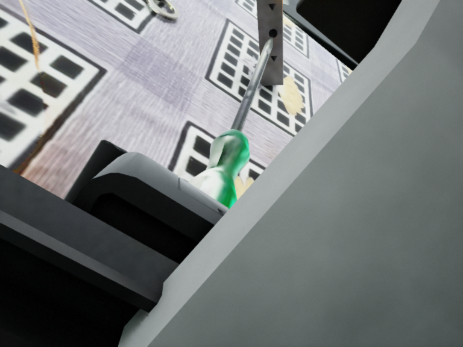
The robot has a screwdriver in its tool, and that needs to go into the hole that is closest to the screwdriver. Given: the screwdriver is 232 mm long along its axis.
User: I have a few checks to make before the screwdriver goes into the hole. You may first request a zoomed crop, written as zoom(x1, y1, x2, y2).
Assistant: zoom(220, 0, 320, 100)
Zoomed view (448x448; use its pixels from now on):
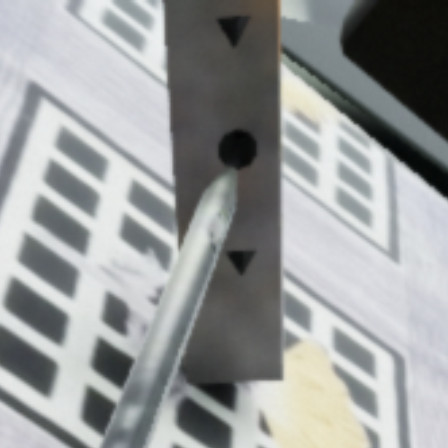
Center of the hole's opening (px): [237, 149]
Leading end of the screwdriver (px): [230, 173]
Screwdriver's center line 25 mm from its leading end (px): [208, 224]
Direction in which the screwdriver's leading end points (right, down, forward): [0.24, -0.65, 0.72]
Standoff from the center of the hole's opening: 4.3 mm
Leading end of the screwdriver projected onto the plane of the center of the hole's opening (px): [231, 164]

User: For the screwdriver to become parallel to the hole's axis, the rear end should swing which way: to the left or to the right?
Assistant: Right

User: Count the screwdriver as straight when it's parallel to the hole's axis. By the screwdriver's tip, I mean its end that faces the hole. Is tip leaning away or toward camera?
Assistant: away

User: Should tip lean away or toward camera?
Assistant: toward

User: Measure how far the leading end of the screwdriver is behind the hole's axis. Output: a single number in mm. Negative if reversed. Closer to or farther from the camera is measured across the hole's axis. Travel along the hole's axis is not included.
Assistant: 2.7

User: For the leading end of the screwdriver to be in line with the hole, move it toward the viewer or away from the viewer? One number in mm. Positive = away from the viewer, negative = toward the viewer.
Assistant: -2.7

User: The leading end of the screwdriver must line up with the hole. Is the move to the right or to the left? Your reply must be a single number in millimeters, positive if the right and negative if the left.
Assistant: 1.0
